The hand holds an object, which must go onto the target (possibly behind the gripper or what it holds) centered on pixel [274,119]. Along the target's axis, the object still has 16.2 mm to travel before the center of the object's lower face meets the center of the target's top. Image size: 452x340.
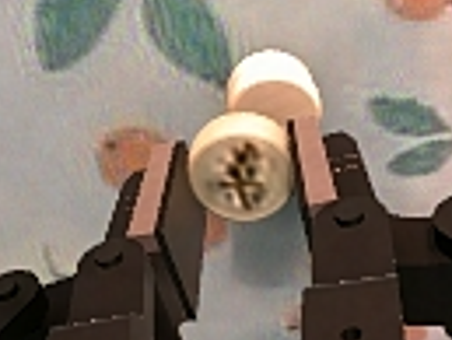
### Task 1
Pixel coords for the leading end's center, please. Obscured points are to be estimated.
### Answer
(243, 157)
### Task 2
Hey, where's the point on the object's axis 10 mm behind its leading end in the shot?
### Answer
(242, 179)
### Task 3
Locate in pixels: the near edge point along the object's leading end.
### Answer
(242, 110)
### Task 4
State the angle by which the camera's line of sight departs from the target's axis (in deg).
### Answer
27°
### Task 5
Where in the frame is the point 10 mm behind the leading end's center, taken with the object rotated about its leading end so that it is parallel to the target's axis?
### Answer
(243, 180)
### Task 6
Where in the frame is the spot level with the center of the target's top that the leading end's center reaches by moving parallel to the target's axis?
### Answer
(244, 124)
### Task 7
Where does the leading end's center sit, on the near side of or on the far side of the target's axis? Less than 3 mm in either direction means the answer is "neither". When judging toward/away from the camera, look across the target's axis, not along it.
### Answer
neither
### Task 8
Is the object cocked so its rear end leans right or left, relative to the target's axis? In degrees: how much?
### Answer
0°
